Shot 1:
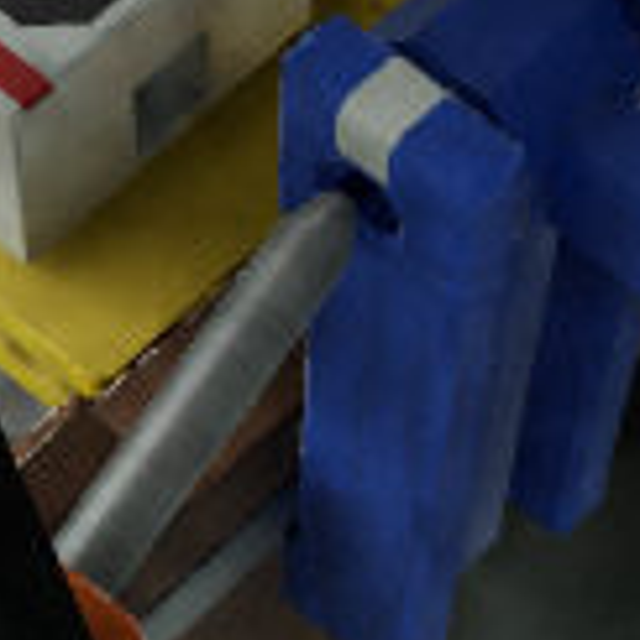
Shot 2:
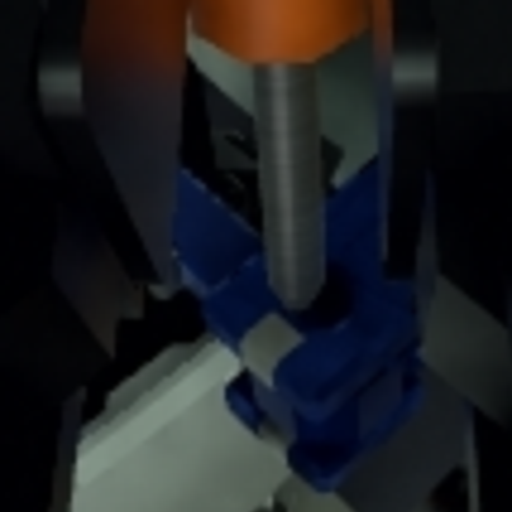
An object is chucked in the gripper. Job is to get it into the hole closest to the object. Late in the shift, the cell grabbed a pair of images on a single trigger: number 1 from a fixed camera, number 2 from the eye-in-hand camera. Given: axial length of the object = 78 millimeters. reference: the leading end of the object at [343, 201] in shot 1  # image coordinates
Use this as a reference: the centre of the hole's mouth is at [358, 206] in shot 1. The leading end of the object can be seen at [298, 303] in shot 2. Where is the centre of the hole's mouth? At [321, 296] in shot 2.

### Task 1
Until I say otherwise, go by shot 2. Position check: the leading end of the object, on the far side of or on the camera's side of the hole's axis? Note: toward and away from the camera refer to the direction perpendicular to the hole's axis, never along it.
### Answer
camera's side
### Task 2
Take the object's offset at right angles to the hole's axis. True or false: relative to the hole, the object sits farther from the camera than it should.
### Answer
False
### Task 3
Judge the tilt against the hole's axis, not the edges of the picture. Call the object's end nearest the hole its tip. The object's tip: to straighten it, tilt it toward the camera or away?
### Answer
Away, by 14°.
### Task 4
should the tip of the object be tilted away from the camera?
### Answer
yes
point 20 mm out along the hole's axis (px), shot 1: [169, 374]
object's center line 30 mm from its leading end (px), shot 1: [111, 530]
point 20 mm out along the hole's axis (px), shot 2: [314, 190]
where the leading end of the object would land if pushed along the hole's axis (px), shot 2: [299, 312]
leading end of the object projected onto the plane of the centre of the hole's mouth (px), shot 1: [363, 183]
